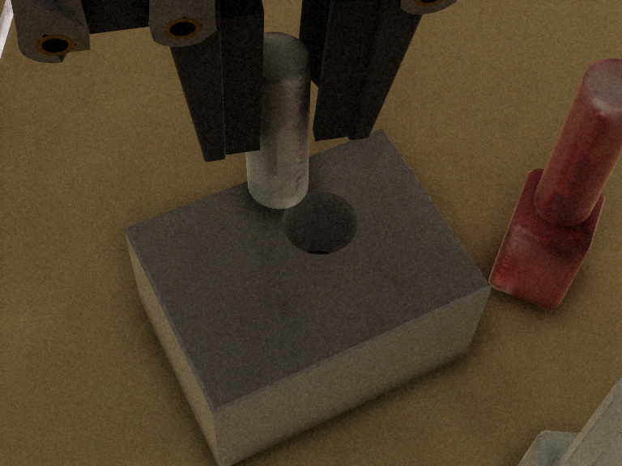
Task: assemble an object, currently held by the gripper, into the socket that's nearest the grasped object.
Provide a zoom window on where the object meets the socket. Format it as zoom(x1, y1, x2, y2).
zoom(100, 0, 440, 340)
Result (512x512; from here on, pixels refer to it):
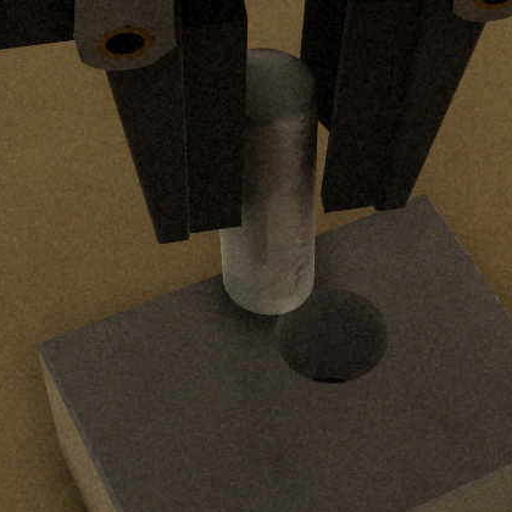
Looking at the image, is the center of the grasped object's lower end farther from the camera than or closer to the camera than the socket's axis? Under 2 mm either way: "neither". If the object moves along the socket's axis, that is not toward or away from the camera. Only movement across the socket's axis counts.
Farther
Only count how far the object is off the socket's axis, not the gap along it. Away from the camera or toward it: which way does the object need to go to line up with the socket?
toward
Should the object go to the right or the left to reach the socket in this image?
The right
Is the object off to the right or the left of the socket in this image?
The left
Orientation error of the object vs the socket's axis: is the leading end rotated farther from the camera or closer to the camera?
Closer
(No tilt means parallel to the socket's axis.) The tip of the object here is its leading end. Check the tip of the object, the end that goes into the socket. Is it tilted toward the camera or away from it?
Toward the camera
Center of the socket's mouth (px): x=331, y=334
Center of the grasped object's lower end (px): x=268, y=283
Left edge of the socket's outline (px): x=274, y=332
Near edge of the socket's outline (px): x=330, y=383
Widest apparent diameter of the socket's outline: 114 px
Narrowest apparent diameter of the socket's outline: 94 px
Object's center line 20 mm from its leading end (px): x=269, y=205
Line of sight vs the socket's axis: 33°
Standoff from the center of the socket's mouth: 3.0 mm
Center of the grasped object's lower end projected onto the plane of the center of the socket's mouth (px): x=268, y=293
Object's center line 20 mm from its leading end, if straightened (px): x=269, y=208
